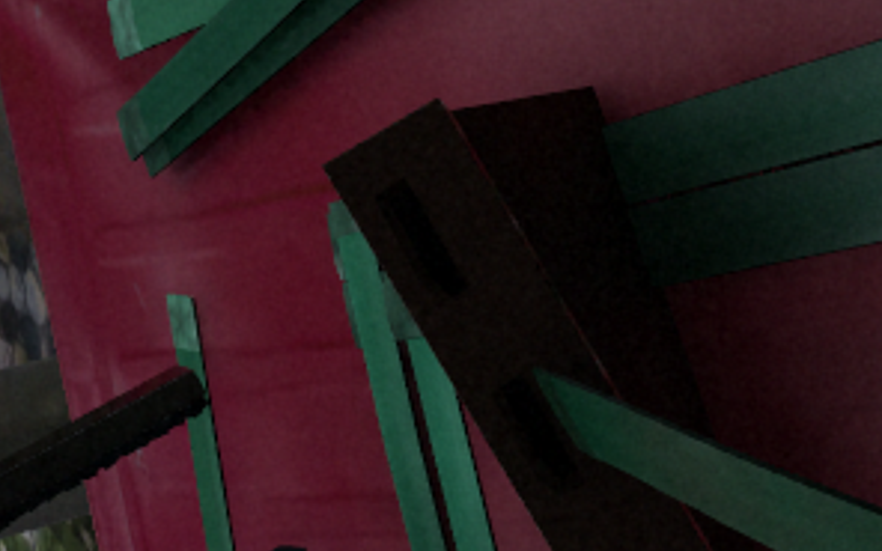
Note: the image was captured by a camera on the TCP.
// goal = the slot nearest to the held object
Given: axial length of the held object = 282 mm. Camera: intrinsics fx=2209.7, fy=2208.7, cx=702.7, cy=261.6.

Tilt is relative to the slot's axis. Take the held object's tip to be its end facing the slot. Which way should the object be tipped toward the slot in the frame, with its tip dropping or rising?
dropping
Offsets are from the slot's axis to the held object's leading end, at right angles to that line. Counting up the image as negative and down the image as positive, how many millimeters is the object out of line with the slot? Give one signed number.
-5.0 mm
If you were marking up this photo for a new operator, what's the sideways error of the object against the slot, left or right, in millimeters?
Right, 3.3 mm
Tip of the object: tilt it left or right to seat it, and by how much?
Right by 14°
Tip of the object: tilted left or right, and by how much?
Left by 14°
